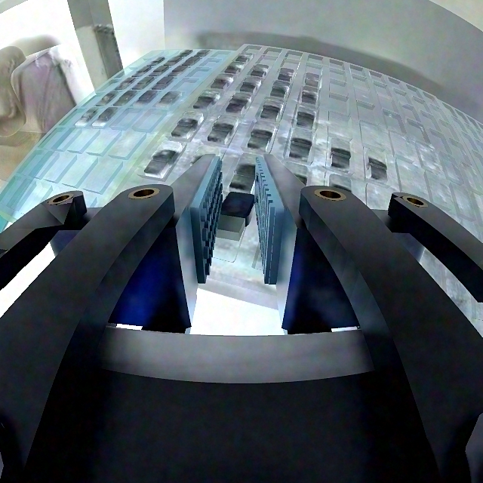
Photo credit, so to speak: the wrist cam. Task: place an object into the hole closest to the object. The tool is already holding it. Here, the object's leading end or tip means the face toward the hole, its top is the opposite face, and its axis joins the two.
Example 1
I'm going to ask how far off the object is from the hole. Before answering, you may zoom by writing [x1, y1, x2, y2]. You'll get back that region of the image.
[170, 150, 300, 280]
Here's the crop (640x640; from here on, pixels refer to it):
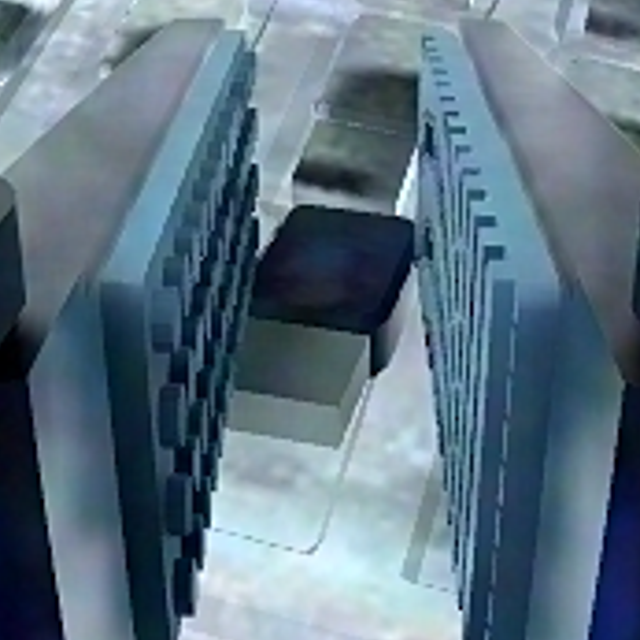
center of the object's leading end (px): [318, 349]
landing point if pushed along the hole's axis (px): [319, 393]
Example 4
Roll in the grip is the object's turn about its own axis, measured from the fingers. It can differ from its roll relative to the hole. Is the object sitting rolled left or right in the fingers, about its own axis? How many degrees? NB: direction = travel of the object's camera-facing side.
left, 15 degrees
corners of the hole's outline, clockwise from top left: [236, 224], [412, 264], [318, 555], [119, 501]
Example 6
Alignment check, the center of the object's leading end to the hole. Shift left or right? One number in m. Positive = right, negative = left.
-0.0044
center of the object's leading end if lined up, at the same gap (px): [270, 331]
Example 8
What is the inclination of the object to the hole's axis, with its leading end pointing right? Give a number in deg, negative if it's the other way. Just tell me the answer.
-1
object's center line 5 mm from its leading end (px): [317, 304]
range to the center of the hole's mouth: 12.1 cm
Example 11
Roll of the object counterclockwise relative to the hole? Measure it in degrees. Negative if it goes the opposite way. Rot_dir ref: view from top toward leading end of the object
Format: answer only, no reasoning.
1
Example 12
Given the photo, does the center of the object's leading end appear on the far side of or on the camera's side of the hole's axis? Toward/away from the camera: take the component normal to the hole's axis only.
camera's side
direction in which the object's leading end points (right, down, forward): [0.00, 0.75, 0.66]
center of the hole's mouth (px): [273, 375]
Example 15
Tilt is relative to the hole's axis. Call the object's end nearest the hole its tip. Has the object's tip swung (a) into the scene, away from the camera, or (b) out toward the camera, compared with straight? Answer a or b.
b
